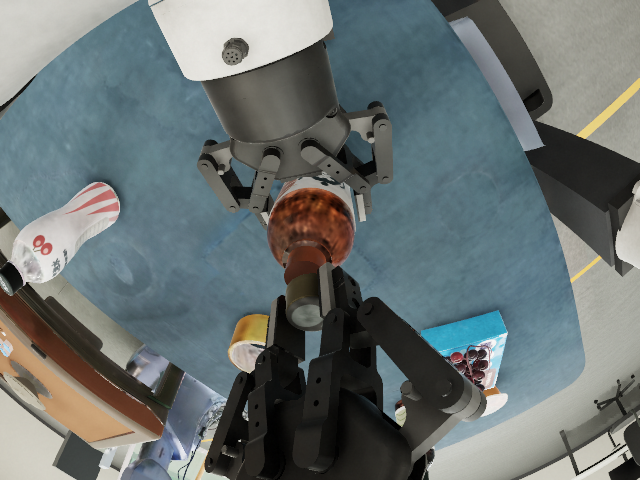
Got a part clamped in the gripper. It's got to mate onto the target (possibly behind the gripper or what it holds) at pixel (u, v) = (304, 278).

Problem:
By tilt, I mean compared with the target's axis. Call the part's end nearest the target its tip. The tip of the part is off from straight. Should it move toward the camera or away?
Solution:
away
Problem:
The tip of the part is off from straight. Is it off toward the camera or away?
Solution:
toward
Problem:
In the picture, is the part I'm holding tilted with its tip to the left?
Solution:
Yes
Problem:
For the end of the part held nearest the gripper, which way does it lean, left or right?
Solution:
right
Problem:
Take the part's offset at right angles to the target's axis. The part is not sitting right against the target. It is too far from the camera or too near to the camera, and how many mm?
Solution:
Too far from the camera, by 4.1 mm.
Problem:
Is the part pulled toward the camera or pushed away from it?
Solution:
pushed
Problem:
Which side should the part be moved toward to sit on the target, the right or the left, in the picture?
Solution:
left
